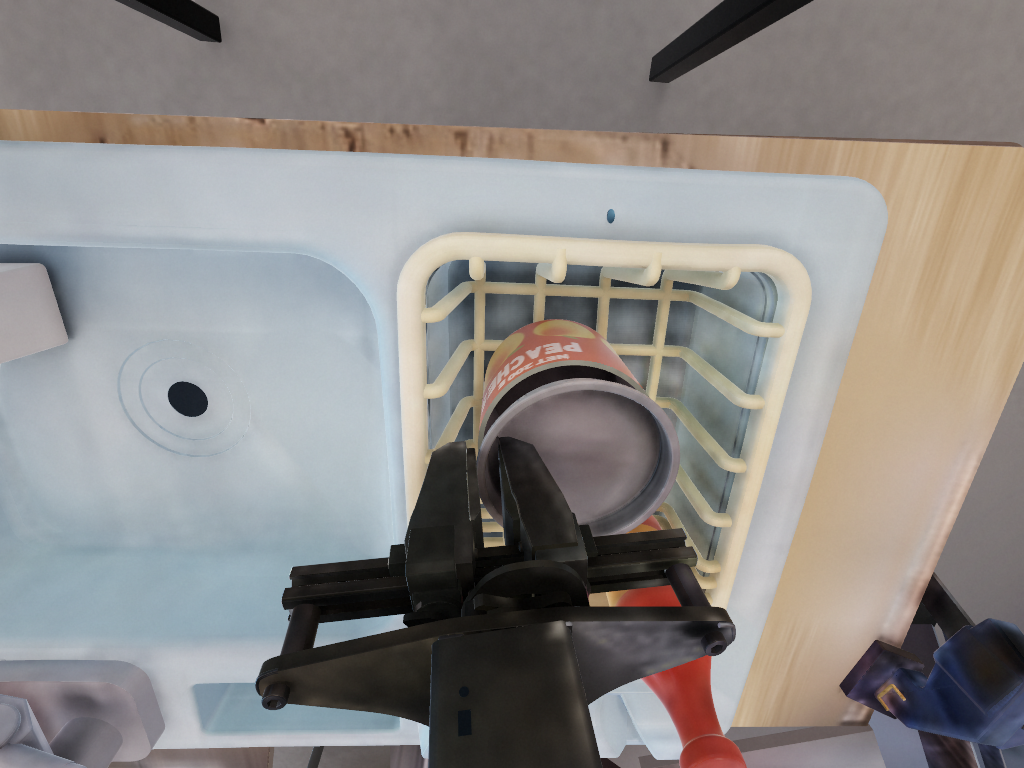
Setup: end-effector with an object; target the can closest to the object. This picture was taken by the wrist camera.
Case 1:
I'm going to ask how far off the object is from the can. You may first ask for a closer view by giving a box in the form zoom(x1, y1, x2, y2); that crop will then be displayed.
zoom(440, 320, 750, 630)
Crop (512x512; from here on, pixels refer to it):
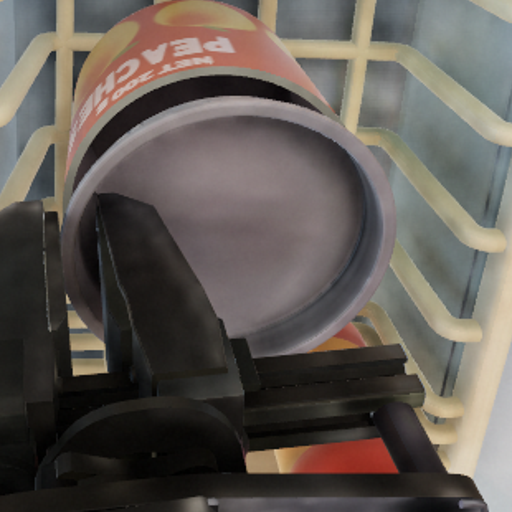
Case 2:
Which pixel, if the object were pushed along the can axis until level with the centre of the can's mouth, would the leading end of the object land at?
(216, 209)
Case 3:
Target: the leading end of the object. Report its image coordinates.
(221, 225)
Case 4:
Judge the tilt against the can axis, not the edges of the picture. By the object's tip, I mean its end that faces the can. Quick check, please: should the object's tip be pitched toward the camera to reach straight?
No
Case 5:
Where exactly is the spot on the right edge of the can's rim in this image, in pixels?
(355, 171)
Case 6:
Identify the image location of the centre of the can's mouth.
(214, 209)
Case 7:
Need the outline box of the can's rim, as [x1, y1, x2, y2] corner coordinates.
[69, 73, 357, 327]
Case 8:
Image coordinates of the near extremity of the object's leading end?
(186, 102)
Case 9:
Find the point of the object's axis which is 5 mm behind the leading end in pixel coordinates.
(225, 241)
